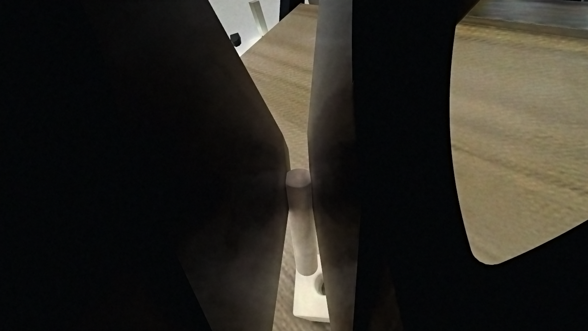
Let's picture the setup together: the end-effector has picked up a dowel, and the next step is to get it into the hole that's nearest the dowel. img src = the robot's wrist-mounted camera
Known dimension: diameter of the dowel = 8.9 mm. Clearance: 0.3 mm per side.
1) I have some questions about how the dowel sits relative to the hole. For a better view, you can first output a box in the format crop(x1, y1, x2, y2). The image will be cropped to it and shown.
crop(240, 190, 370, 320)
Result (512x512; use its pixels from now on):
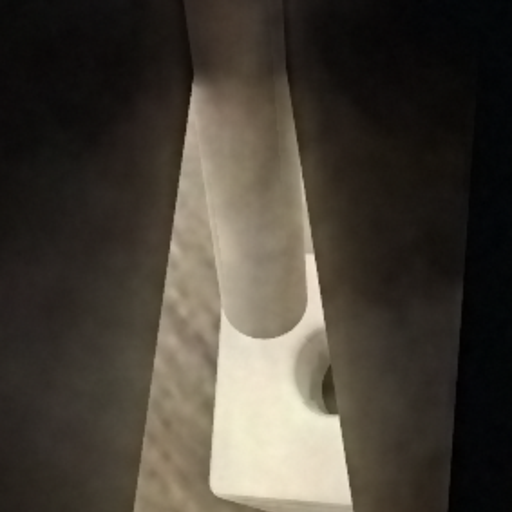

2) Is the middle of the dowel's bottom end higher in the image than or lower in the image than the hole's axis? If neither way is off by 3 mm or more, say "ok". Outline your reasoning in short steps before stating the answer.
Leading end at [264, 300], hole at [331, 369]
Gap along the axis ≈ 26.8 mm
Pushed straight in, it lands at [329, 352]
Its miss has a component of 17.1 px toward the top of the picture
Scale that way ≈ 8.73 px/mm
Offset = 17.1 / 8.73 = 2.0 mm
Final answer: ok

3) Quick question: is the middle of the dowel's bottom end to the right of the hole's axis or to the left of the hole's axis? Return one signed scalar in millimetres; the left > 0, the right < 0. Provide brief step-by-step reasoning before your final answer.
Leading end at [264, 300], hole at [331, 369]
Gap along the axis ≈ 26.8 mm
Pushed straight in, it lands at [329, 352]
Its miss has a component of 0.7 px to the left
Scale that way ≈ 7.95 px/mm
Offset = 0.7 / 7.95 = 0.1 mm
Final answer: 0.1

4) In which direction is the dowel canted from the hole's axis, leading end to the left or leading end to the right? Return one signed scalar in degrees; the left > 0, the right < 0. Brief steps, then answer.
Leading end at [264, 300]
30 mm back along its center line: [245, 107]
If it were straight, that would be at [155, 212]
The difference has a component of 80.7 px to the right
At about 11.3 px/mm, that's 80.7 / 11.3 = 7.1 mm
Its back end leans asin(7.1 / 30) = 14° that way, so its leading end points to the left
Final answer: 14

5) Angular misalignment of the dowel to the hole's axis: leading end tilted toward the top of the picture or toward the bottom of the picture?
Down

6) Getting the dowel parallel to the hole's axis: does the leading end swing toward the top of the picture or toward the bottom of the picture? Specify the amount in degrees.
Up, 18 degrees
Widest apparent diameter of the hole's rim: 90 px
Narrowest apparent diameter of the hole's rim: 81 px
